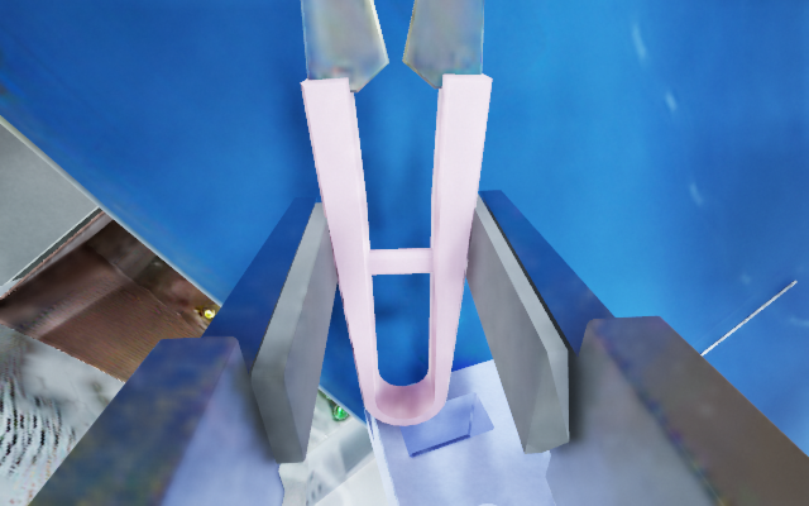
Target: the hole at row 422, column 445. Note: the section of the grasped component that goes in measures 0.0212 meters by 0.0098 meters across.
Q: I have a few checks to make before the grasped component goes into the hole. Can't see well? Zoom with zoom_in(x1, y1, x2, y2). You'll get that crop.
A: zoom_in(210, 16, 700, 506)
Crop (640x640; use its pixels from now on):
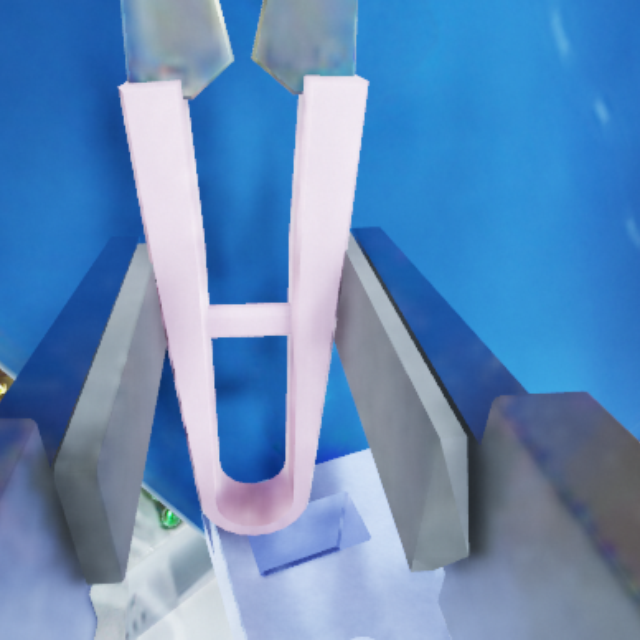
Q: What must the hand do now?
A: Tilt the grasped component's tail end 9° to the near side, pivoting on its leading end. Roll it 16° counterclockwise, as seen from its tail end. Shift the grasped component 10.1 mm right and 1.6 mm to the near side. Then push it straight in.
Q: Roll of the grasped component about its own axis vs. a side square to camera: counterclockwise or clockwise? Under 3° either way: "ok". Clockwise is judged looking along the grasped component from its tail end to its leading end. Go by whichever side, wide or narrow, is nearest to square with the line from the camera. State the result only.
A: ok
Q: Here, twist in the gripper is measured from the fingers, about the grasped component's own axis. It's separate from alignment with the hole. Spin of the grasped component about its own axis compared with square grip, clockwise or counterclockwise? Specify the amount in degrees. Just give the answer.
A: 1° clockwise
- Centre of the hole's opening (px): (307,531)
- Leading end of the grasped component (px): (254,514)
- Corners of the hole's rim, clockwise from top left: (243,523), (347,490), (372,539), (261,578)
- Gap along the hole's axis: 2.4 mm
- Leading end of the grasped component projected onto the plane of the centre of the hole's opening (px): (254,521)
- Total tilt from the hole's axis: 9°
